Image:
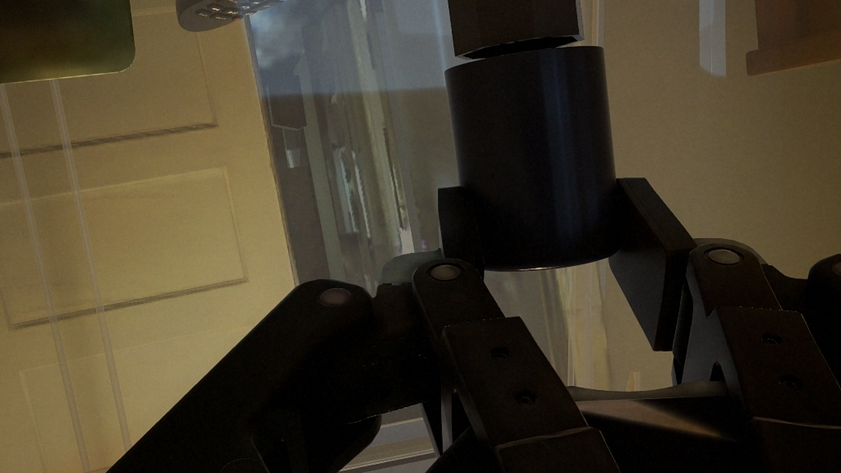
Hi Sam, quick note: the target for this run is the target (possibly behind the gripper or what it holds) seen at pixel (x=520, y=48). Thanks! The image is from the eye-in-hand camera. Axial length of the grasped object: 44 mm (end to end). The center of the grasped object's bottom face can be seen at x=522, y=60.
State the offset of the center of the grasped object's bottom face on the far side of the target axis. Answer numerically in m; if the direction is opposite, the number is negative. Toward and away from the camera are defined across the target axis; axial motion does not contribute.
-0.0020
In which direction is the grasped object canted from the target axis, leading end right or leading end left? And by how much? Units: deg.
0 deg
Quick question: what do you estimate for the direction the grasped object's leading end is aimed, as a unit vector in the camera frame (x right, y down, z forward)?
[-0.13, -0.99, -0.11]
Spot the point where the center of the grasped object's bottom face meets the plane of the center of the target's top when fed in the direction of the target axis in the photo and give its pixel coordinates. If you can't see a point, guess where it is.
x=520, y=47
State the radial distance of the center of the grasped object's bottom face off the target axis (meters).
0.0020 m
